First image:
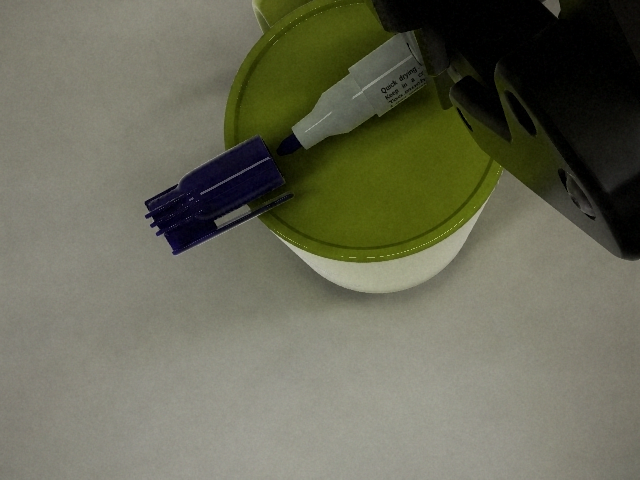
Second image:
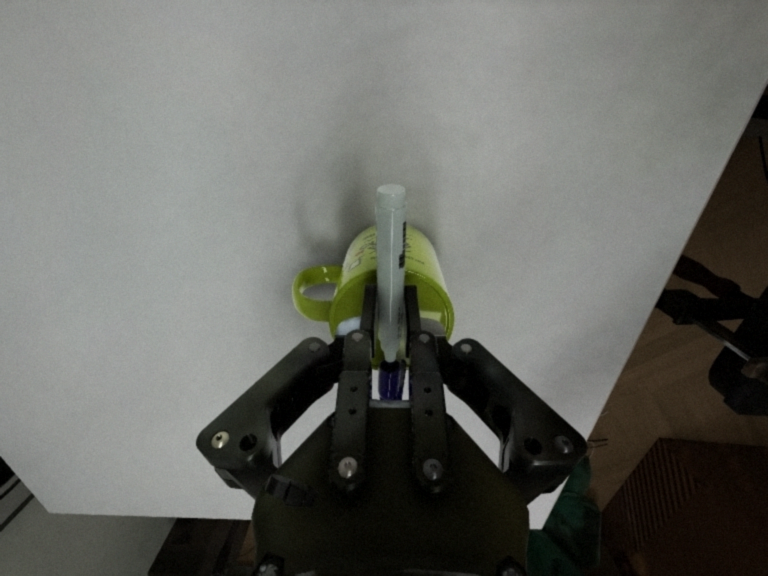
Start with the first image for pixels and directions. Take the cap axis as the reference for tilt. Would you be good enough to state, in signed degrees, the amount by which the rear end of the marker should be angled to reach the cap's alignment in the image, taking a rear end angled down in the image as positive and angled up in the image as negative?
+7°

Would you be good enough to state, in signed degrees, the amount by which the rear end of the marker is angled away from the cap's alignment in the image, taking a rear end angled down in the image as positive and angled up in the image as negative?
-7°

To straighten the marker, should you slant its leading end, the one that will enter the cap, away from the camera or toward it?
toward

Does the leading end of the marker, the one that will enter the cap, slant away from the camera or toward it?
away

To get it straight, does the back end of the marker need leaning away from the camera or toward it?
Away from the camera

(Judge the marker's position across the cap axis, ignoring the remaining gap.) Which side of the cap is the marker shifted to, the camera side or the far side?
The camera side, 1.5 mm.

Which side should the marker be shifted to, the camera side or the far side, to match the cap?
The far side, 1.5 mm.
